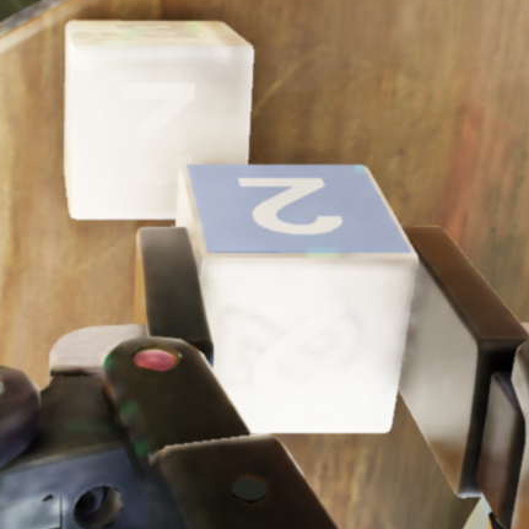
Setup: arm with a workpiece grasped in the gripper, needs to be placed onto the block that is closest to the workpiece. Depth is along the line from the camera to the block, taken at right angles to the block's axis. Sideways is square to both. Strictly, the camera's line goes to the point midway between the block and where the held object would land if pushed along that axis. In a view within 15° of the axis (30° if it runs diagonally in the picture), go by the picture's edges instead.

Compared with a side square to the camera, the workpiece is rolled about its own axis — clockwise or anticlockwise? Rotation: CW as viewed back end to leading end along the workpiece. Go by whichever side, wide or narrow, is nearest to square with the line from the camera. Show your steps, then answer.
Across its leading end, its midline runs from (173, 245) to (357, 245)
Square to the camera, that would run from (177, 273) to (354, 216)
So it's rolled about 21° clockwise
=> Clockwise
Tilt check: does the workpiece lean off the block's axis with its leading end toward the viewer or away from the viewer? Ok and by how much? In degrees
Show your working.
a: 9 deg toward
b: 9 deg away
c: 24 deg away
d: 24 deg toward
If it were straight, the workpiece would be seen about 22° from end-on
It's seen about 31° from end-on
Its back end leans 31 - 22 = 9° away from the viewer, so its leading end points toward the viewer
=> a
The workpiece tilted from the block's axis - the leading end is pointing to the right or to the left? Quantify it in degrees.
6 deg right
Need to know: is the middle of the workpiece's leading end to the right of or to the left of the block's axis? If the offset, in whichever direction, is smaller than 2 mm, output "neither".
Right
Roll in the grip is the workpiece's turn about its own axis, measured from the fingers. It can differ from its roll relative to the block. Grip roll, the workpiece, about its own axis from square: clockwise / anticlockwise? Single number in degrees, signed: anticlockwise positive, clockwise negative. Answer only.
0
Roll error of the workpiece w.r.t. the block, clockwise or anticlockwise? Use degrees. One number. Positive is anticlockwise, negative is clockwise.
0
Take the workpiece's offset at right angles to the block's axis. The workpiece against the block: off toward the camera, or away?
away
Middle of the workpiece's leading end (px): (265, 245)
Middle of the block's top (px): (160, 134)
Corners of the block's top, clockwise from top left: (70, 43), (255, 44), (246, 220), (69, 221)
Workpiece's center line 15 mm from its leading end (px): (281, 295)
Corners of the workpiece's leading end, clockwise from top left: (178, 161), (368, 161), (346, 323), (168, 323)
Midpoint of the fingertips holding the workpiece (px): (282, 287)
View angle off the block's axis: 14 deg
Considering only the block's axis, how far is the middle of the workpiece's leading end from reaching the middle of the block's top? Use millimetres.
Can't tell exactly when looking along the axis: roughly 0 to 19 mm. A look from the side would help.
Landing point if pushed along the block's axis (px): (255, 229)
